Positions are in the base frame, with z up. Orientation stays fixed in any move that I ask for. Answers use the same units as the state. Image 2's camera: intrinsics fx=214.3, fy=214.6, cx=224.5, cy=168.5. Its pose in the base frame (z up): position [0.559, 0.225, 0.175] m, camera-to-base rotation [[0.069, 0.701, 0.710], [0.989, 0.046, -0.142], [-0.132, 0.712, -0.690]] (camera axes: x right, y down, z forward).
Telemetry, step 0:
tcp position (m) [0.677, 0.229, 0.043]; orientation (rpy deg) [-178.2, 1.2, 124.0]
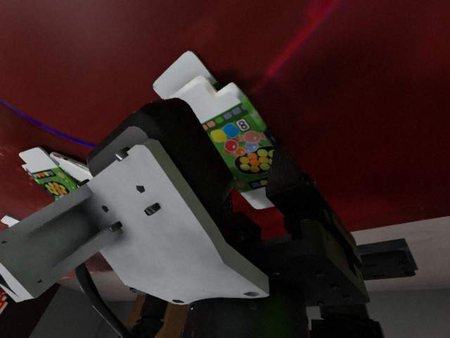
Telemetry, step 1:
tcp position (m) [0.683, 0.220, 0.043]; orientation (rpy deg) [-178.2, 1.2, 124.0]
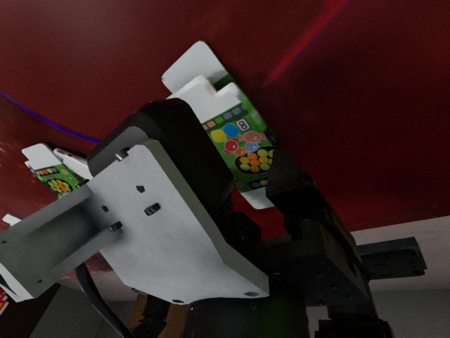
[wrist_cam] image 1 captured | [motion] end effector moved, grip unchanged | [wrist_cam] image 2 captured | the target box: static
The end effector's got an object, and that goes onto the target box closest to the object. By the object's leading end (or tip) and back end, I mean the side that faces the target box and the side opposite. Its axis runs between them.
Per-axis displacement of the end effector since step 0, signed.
[0.006, -0.009, 0.000]
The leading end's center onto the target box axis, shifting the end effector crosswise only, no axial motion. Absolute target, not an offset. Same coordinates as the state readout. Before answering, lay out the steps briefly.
Now at [0.683, 0.220, 0.043]
Move by [-0.006, -0.013, 0.000]
x: 0.683 - 0.006 = 0.677
y: 0.220 - 0.013 = 0.207
z: 0.043 + 0.000 = 0.043
Answer: [0.677, 0.207, 0.043]
